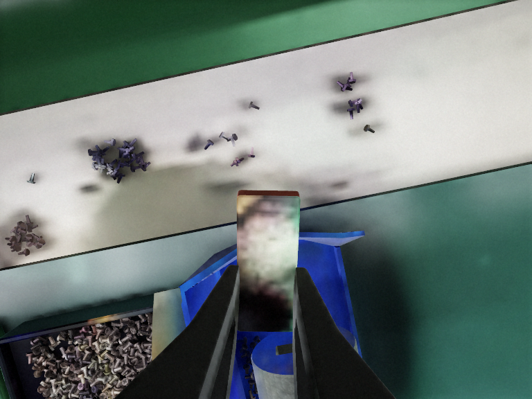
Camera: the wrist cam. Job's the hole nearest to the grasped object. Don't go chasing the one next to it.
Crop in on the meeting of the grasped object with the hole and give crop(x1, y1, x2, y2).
crop(120, 129, 390, 399)
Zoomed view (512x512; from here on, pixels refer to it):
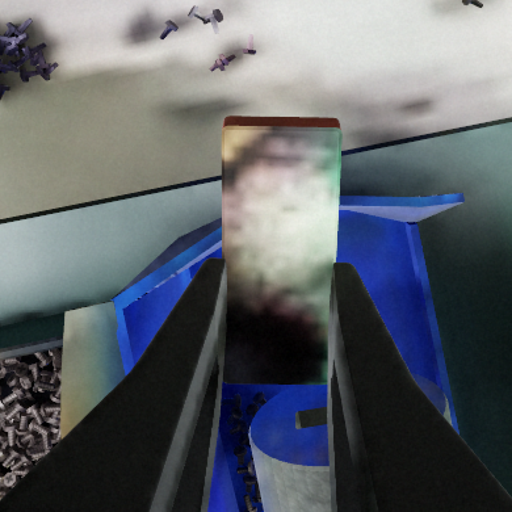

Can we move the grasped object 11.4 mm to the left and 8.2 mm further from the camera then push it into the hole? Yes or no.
No. That move goes the wrong way. Swing the grasped object's back end 11° to the left and 13° further from the camera, pivoting on its leading end. Move the grasped object 11.4 mm to the right and 8.2 mm further from the camera. Then guide it straight in.

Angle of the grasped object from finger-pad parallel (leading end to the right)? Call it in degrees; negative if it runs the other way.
1

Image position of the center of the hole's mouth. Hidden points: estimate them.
x=346, y=411

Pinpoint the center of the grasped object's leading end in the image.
x=276, y=375

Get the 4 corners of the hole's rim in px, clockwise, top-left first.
x=295, y=411, x=395, y=394, x=400, y=411, x=295, y=429

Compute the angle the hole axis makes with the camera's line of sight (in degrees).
64°

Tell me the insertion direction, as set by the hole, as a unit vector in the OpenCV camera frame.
[0.19, 0.98, 0.11]

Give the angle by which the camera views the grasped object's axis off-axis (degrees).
54°

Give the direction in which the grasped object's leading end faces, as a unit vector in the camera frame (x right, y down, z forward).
[-0.02, 0.95, 0.33]

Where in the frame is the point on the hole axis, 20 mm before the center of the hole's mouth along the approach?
x=327, y=310

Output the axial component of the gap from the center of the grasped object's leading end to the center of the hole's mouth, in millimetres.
13.1 mm

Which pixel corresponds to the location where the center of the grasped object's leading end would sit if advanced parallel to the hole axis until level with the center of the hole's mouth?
x=289, y=445
